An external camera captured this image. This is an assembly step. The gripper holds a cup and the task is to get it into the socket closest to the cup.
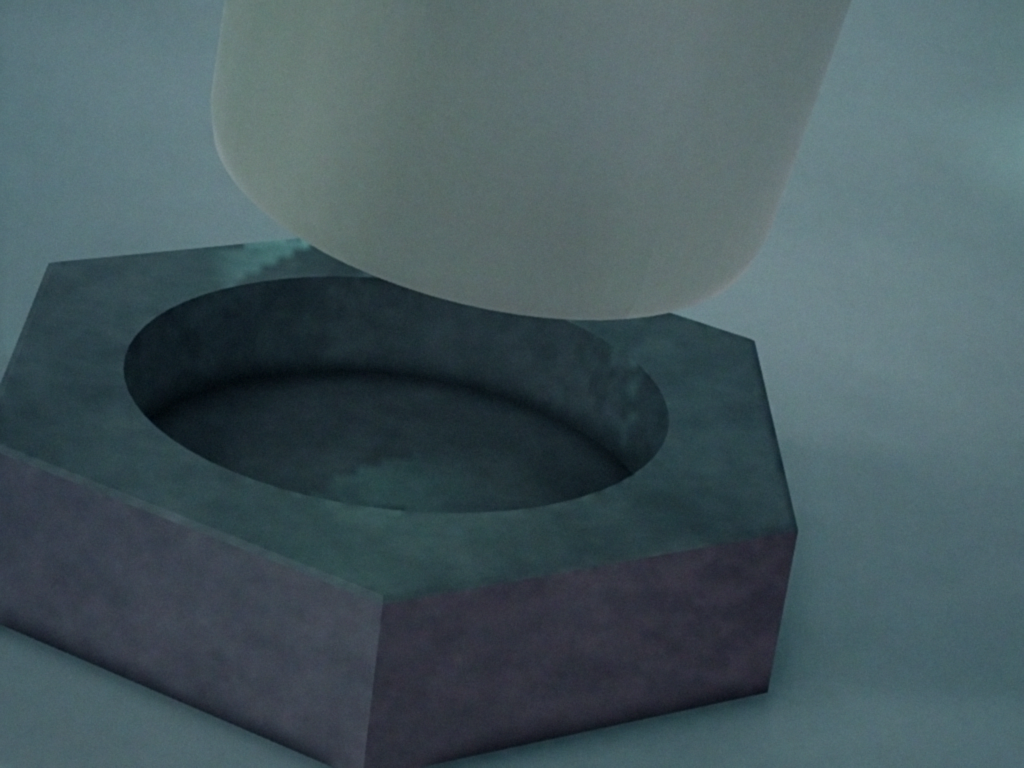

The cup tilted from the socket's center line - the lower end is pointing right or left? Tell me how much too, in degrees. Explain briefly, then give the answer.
Lower end at [487, 179]
20 mm back along its center line: [520, 44]
If it were straight, that would be at [505, 36]
The difference has a component of 15.9 px right
At about 7.67 px/mm, that's 15.9 / 7.67 = 2.1 mm
Its rear end leans asin(2.1 / 20) = 6° that way, so its lower end points left
Answer: 6° left

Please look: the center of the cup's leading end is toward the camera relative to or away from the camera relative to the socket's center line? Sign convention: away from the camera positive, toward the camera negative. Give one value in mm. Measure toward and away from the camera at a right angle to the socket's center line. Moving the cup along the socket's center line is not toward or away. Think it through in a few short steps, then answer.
Lower end at [487, 179], socket at [398, 384]
Gap along the axis ≈ 38.5 mm
Pushed straight in, it lands at [454, 436]
Its miss has a component of 45.2 px toward the camera
Scale that way ≈ 2.98 px/mm
Offset = 45.2 / 2.98 = 15.2 mm
Answer: -15.2

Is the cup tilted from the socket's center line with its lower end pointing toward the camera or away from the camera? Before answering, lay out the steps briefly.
If it were straight, the cup would be seen about 70° from end-on
It's seen about 64° from end-on
Its rear end leans 70 - 64 = 6° toward the camera, so its lower end points away from the camera
Answer: Away

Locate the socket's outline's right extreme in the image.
[668, 416]

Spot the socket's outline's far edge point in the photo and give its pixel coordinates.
[413, 281]

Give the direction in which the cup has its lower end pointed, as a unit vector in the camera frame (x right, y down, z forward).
[-0.22, 0.84, 0.50]

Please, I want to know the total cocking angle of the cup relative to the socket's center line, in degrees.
9
